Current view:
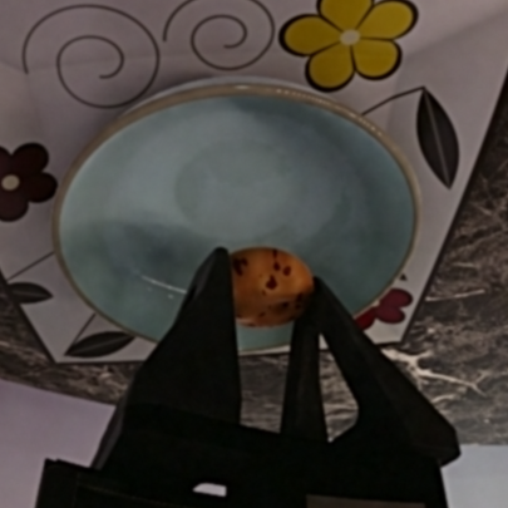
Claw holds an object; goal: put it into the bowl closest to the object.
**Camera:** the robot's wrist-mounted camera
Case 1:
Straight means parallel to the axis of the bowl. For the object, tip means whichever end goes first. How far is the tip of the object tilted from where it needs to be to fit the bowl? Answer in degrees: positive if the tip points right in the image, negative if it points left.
+6°
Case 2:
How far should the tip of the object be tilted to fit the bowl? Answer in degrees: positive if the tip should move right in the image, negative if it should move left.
-6°
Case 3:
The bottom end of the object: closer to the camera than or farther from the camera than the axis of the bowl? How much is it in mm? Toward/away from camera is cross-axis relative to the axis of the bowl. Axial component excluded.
11.0 mm farther
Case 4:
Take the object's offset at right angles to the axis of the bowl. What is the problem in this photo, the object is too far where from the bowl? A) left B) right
B
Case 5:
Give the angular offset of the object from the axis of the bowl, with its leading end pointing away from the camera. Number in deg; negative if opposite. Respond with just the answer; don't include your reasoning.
5
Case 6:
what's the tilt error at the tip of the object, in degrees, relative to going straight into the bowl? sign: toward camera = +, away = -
-5°
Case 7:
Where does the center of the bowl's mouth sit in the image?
[239, 258]
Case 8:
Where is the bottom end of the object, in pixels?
[260, 282]
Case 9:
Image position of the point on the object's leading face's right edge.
[312, 281]
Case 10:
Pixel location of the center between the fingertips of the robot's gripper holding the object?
[262, 280]
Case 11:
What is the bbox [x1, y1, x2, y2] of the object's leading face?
[209, 244, 312, 315]
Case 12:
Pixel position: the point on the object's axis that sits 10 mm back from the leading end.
[260, 304]
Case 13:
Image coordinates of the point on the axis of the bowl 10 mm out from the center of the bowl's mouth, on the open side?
[241, 282]
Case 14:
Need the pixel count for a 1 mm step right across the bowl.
3.0
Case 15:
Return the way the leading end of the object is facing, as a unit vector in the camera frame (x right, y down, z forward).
[-0.04, -0.68, 0.73]
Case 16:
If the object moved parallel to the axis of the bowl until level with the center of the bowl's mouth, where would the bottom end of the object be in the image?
[260, 277]
